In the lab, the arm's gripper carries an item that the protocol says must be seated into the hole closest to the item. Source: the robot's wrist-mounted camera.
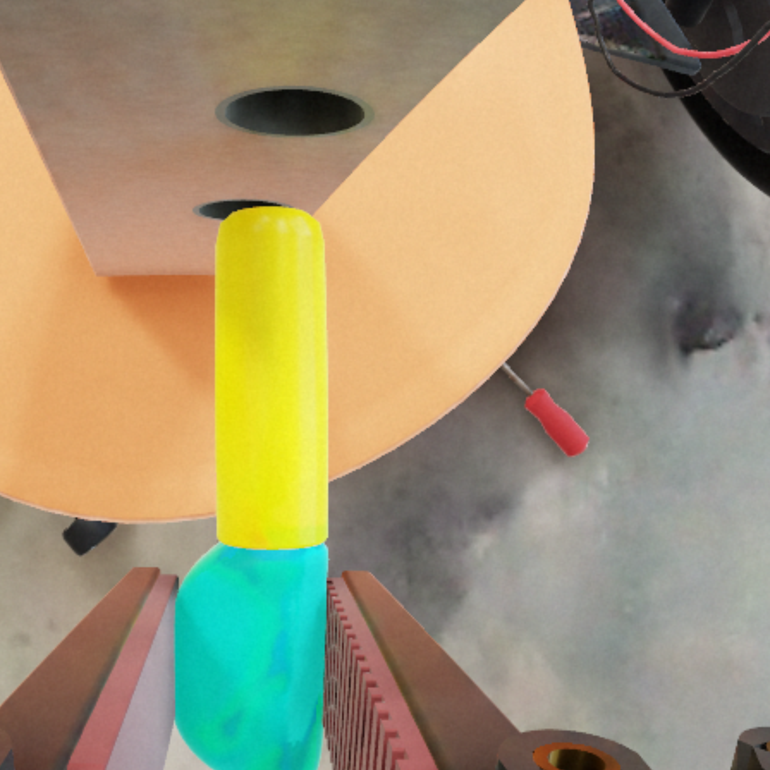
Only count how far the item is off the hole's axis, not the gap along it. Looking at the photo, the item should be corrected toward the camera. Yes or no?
Yes
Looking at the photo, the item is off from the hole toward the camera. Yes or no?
No
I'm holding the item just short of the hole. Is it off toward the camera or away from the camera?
It's off away from the camera.
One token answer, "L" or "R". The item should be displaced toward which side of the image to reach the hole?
R
